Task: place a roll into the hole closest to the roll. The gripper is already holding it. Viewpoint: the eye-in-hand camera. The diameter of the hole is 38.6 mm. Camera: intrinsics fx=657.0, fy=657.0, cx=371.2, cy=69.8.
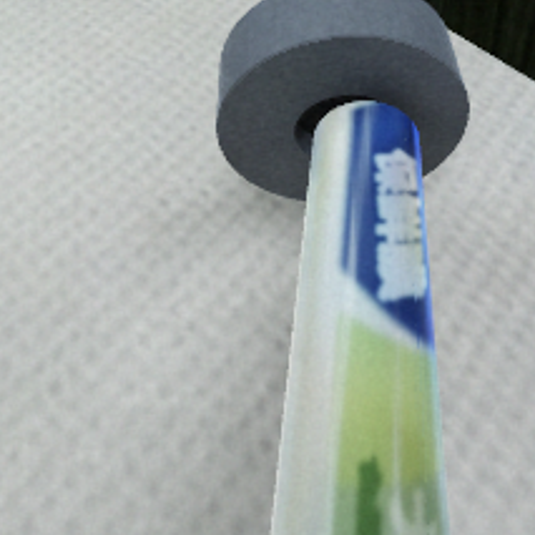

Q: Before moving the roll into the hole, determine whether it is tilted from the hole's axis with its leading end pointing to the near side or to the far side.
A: far side
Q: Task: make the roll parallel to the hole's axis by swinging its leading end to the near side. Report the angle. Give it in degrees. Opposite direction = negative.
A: 8
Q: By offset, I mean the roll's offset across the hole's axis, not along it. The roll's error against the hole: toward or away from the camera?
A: Toward
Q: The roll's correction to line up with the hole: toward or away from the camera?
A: Away
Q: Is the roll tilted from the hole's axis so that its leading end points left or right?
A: right
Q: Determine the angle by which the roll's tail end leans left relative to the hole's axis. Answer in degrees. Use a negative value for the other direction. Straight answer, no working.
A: 7
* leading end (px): [366, 138]
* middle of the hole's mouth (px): [345, 130]
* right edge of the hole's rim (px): [396, 123]
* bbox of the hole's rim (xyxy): [294, 95, 396, 162]
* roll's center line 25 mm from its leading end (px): [365, 190]
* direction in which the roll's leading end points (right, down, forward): [0.00, -0.60, 0.80]
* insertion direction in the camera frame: [-0.12, -0.69, 0.71]
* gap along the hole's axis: 9.1 mm
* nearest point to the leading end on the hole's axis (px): [348, 149]
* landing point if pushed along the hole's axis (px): [363, 120]
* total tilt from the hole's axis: 11 deg
